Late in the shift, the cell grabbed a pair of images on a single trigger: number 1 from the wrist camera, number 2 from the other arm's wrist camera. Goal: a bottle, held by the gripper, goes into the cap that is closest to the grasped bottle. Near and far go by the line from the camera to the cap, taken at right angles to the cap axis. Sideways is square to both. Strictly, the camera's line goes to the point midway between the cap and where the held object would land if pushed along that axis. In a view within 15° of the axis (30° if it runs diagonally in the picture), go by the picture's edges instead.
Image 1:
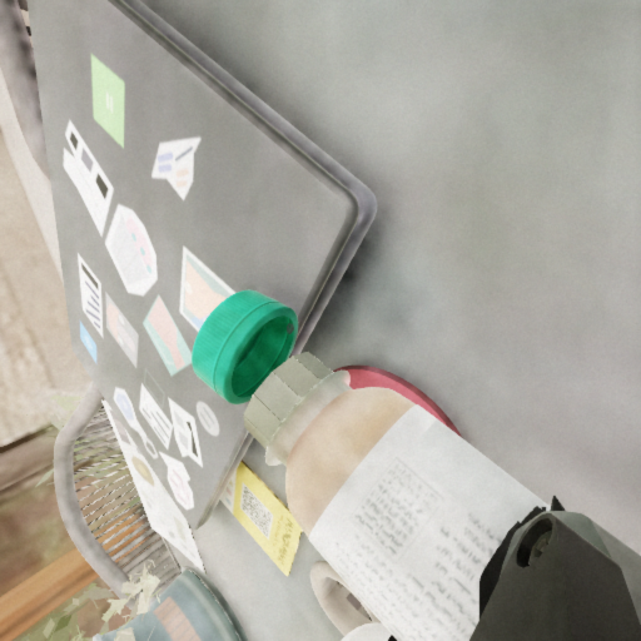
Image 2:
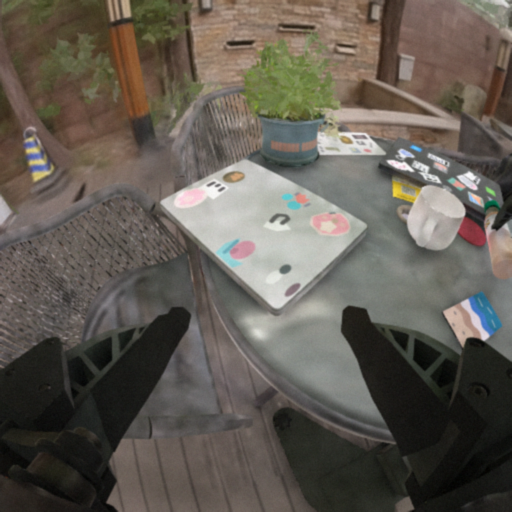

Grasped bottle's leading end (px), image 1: [281, 391]
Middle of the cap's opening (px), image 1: [265, 357]
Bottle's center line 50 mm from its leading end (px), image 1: [393, 494]
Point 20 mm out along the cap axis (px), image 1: [308, 385]
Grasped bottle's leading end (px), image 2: [492, 213]
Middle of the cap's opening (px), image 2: [492, 211]
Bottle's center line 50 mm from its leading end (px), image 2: [496, 227]
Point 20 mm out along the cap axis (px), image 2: [494, 218]
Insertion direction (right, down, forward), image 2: [0.40, -0.78, 0.48]
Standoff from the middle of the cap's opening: 11.6 mm
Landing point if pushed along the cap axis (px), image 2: [491, 209]
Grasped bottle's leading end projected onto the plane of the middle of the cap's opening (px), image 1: [257, 374]
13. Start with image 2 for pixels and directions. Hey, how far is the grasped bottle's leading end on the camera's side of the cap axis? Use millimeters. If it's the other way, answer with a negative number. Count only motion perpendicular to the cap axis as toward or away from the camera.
7.1
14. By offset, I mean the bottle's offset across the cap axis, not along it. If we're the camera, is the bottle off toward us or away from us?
toward us
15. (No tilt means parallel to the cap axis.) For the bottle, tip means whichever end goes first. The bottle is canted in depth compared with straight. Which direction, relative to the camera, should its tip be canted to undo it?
Toward the camera
